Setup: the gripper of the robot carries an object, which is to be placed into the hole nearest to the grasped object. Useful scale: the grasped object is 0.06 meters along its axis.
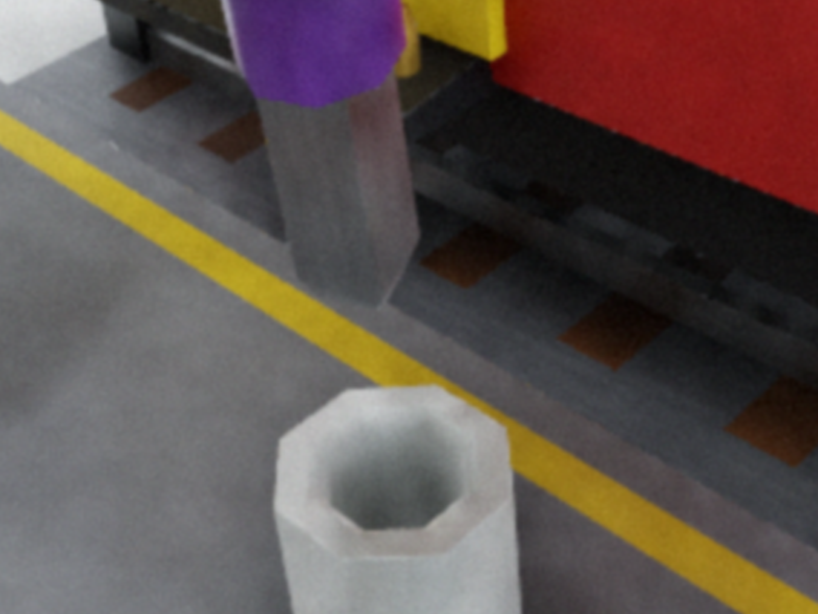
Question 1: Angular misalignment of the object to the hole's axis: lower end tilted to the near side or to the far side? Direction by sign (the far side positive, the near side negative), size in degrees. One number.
7
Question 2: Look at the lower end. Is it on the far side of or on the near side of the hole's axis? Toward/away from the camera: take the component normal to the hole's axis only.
near side
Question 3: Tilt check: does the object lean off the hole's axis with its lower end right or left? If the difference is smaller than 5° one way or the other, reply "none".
none
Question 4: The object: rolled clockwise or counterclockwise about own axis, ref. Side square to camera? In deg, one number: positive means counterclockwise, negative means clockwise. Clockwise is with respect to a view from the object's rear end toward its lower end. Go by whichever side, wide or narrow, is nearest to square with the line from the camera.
-32
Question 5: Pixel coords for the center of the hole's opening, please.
[392, 465]
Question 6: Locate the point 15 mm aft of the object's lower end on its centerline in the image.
[338, 147]
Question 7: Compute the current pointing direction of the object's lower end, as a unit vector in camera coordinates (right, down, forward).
[0.17, 0.77, 0.62]
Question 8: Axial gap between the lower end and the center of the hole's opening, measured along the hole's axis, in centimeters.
2.40 cm
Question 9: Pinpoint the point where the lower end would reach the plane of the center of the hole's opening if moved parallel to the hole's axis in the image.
[388, 483]
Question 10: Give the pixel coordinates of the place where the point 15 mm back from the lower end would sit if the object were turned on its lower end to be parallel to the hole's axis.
[344, 133]
